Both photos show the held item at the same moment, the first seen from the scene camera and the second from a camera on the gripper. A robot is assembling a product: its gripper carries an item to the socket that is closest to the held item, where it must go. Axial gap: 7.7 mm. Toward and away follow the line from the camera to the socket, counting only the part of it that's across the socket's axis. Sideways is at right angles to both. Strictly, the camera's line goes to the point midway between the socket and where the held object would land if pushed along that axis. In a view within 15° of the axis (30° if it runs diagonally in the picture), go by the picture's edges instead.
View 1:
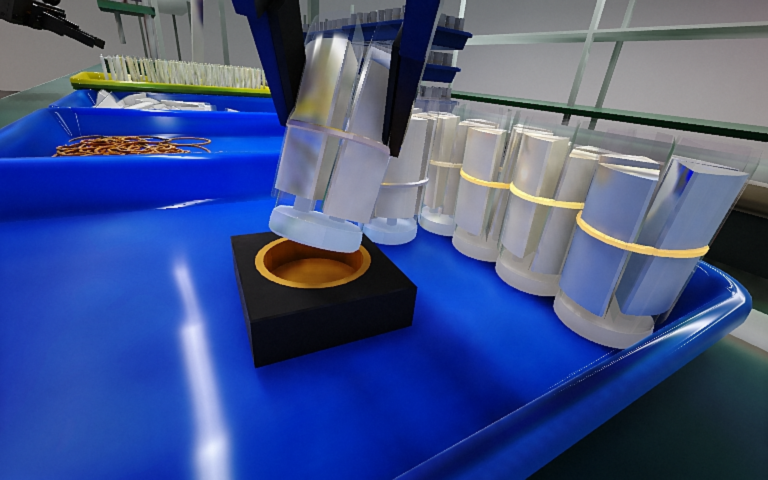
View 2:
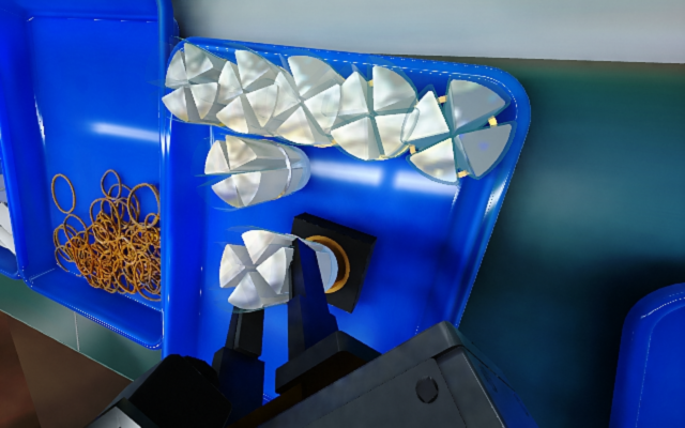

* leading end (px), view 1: (314, 239)
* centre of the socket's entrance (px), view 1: (314, 256)
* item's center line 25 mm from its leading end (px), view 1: (330, 179)
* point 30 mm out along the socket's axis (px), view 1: (314, 186)
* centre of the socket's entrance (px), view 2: (320, 264)
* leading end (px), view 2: (316, 268)
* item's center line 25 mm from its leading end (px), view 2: (297, 268)
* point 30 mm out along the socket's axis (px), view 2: (302, 281)
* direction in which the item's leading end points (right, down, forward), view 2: [0.41, 0.19, 0.89]
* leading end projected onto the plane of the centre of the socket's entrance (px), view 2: (320, 264)
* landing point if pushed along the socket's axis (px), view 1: (314, 256)
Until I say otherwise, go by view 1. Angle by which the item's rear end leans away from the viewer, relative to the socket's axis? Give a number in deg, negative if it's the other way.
+17
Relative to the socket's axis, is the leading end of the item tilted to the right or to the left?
left
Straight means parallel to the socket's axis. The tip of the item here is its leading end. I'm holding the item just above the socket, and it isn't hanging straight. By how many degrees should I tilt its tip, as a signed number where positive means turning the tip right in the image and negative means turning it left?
15°
